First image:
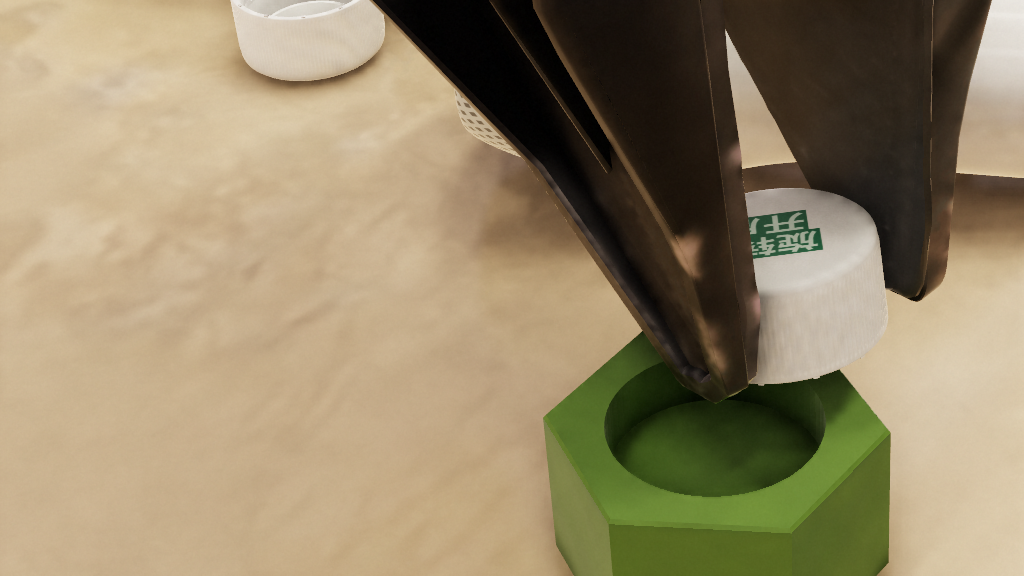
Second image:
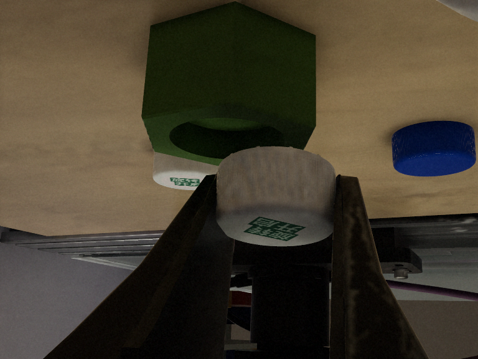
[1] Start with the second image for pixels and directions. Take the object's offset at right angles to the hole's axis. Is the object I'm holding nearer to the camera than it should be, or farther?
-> It's nearer than it should be.

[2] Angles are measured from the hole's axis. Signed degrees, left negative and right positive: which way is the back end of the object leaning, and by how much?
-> -2°

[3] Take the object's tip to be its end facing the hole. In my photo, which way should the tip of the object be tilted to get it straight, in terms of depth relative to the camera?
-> Toward the camera

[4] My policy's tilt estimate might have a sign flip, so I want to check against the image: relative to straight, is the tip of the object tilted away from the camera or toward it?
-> The tip is tilted away from the camera.

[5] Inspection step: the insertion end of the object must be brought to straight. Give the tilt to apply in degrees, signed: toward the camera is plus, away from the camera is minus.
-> 9°

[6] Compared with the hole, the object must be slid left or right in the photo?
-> Left
